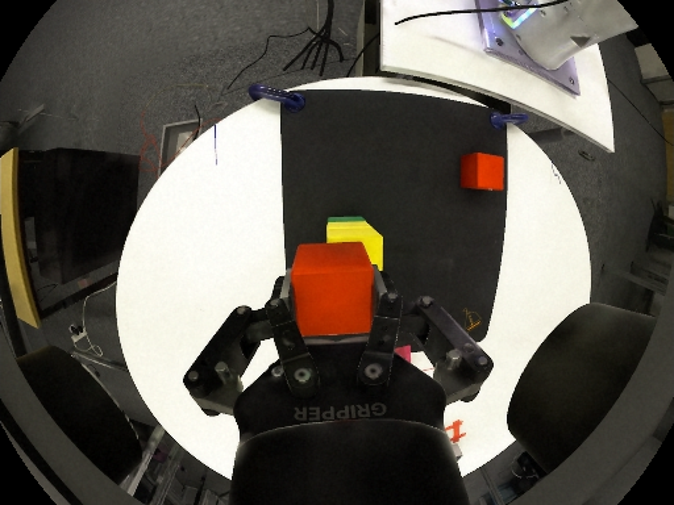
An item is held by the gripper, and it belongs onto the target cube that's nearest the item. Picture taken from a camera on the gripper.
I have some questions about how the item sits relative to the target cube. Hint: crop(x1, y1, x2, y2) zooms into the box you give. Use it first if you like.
crop(260, 150, 440, 330)
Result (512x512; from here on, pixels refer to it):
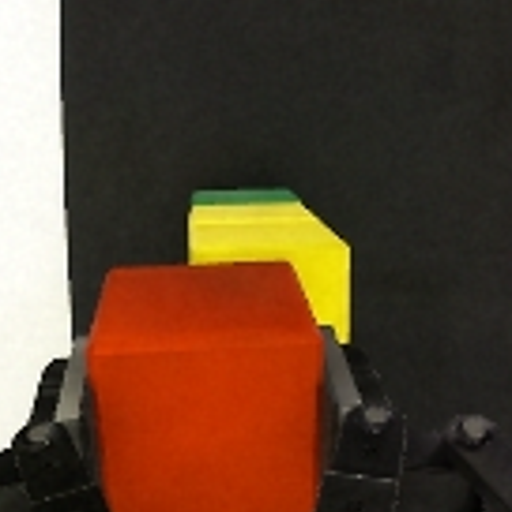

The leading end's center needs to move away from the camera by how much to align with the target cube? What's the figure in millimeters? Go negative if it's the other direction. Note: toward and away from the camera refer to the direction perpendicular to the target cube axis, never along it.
5.7

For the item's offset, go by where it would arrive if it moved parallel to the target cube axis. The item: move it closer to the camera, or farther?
Farther

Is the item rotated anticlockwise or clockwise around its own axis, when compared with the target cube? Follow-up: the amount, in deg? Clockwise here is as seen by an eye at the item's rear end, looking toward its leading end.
Anticlockwise, 1°

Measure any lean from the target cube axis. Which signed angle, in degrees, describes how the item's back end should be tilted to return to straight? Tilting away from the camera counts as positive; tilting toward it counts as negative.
-8°

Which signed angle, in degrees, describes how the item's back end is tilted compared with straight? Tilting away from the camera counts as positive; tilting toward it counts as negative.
+8°

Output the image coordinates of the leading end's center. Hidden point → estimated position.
[203, 345]

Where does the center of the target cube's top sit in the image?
[272, 322]

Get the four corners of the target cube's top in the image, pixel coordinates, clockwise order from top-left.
[193, 249], [349, 245], [346, 390], [198, 396]

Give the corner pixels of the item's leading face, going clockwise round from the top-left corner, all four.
[107, 267], [291, 258], [290, 415], [123, 423]

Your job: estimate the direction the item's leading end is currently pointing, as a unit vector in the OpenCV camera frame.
[-0.04, -0.36, 0.93]

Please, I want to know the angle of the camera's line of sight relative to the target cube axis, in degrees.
17°

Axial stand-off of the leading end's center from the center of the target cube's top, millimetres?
Unclear at this size: about 9 to 33 mm. A closer look would help.

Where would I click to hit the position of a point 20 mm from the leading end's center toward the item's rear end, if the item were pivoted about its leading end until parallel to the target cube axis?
[204, 369]

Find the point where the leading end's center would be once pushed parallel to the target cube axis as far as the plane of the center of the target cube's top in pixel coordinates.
[202, 319]
